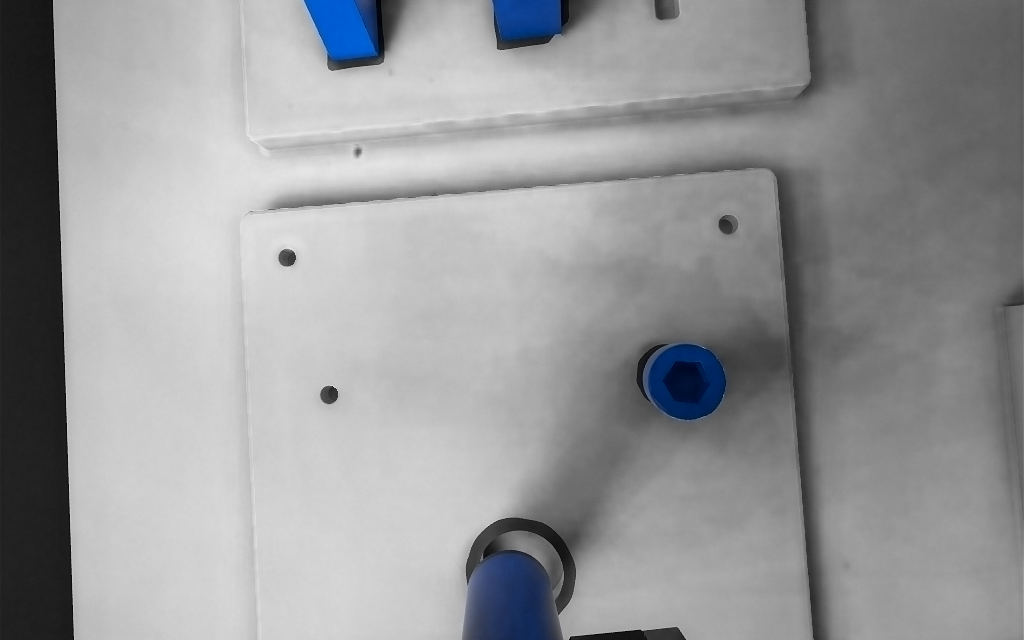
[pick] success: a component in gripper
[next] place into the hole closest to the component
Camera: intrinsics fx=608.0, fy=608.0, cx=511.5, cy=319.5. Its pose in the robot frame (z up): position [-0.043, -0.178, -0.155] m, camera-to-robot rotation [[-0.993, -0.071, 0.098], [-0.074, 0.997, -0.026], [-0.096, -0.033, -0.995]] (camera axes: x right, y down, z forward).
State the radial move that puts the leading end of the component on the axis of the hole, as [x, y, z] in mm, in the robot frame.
[-1.4, -0.6, 0.0]

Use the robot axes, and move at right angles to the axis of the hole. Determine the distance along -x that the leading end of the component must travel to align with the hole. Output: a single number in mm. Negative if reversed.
1.4

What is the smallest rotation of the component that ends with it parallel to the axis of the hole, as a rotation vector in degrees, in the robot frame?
[-1, 7, 0]

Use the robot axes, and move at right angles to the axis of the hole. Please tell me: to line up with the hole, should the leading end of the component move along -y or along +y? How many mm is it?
-y, 0.6 mm

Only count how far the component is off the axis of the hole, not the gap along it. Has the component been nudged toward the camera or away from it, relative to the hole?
Away from it

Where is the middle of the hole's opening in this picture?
(520, 574)

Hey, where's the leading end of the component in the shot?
(509, 591)

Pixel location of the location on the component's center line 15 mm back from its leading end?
(511, 629)

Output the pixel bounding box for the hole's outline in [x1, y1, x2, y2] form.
[478, 530, 563, 617]

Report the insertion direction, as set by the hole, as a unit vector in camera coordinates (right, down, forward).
[0.10, 0.03, 0.99]

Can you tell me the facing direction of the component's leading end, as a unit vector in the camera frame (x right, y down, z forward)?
[-0.03, 0.03, 1.00]

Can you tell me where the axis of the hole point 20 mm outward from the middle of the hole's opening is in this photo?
(510, 620)

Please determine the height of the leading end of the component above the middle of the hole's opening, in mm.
7.4 mm

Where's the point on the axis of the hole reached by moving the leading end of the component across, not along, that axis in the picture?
(517, 589)

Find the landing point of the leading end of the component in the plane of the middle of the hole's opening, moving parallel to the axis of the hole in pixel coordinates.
(513, 576)
